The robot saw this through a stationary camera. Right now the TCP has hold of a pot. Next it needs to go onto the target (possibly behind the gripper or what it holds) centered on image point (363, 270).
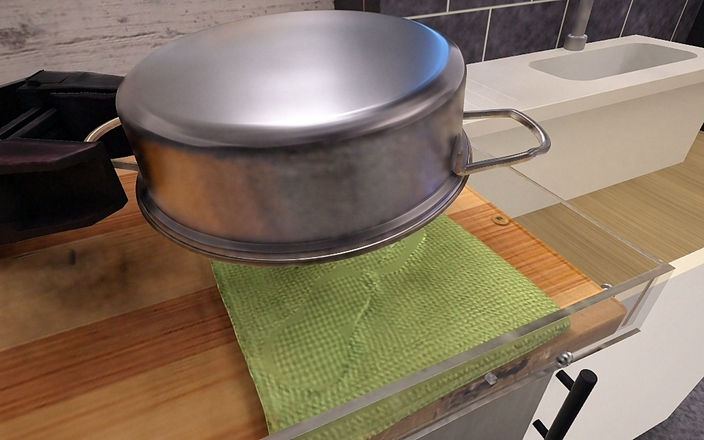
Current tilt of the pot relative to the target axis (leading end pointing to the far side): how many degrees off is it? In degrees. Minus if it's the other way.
5

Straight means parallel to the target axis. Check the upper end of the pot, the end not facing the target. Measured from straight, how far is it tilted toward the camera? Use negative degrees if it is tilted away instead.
5°

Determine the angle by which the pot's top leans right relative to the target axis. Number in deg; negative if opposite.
-1
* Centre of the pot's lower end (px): (305, 150)
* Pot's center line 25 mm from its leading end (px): (293, 70)
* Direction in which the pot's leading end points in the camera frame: [0.05, 0.74, 0.67]
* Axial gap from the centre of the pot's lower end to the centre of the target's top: 51.6 mm
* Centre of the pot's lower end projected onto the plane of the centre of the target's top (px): (320, 271)
